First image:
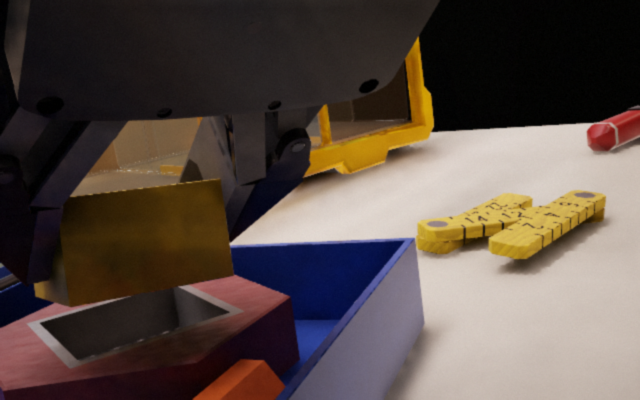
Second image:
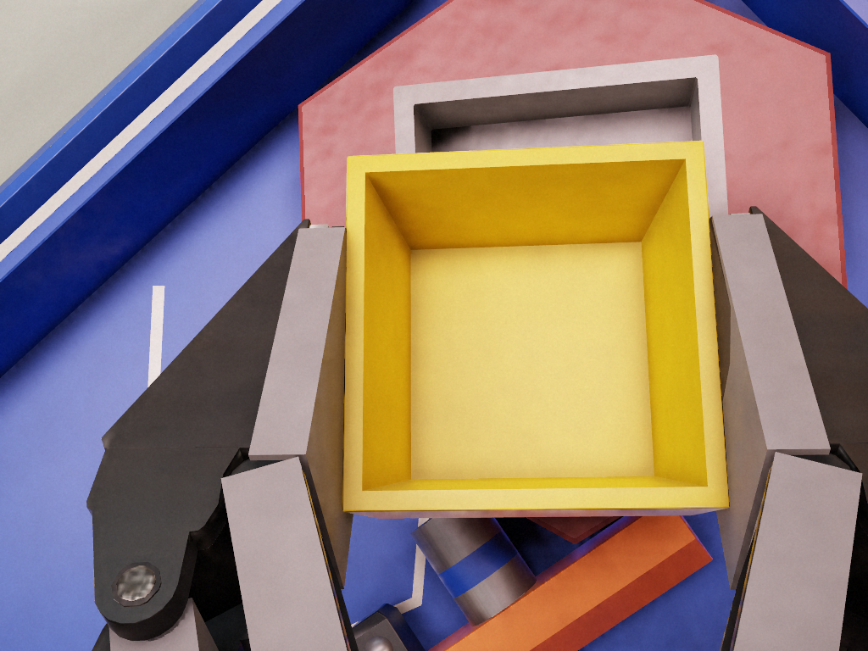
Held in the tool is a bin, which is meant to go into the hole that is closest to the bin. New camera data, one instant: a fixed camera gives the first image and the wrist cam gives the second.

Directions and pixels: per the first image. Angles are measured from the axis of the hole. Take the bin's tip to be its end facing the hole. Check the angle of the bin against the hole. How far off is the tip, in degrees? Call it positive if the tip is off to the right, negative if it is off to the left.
-3°

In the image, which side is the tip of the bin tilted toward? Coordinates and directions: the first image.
Left

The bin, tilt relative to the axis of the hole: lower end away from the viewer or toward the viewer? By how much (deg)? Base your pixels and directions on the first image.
toward, 10 degrees

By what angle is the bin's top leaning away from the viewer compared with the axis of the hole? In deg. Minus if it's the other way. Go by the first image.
+10

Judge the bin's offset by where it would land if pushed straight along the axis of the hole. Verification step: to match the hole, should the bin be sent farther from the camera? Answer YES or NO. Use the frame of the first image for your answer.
YES

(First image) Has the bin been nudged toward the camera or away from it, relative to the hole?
Toward it

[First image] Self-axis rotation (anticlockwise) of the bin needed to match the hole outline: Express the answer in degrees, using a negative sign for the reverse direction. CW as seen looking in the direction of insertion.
+1

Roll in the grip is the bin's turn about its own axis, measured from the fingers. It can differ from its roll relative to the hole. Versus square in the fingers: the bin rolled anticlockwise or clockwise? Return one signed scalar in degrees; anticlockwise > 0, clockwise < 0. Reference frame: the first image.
0

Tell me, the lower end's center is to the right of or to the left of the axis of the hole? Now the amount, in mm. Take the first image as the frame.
right, 1.6 mm

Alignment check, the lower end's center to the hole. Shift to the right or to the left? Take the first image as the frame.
left
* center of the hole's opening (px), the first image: (131, 317)
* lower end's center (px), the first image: (131, 287)
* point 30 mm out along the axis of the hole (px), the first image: (114, 229)
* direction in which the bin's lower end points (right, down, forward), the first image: [0.13, 0.99, 0.02]
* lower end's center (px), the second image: (527, 362)
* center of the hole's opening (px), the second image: (558, 230)
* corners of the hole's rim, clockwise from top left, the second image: (413, 104), (697, 77), (715, 367), (424, 380)
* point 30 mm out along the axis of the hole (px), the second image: (546, 195)
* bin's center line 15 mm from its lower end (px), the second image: (527, 342)
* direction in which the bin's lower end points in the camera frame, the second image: [0.10, 0.22, 0.97]
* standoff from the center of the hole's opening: 16.4 mm
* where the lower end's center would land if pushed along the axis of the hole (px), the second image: (536, 365)
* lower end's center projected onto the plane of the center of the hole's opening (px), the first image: (141, 339)

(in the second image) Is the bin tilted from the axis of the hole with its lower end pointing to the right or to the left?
left

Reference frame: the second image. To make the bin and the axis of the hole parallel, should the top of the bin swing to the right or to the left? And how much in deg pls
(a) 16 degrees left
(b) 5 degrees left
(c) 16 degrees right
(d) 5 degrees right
b
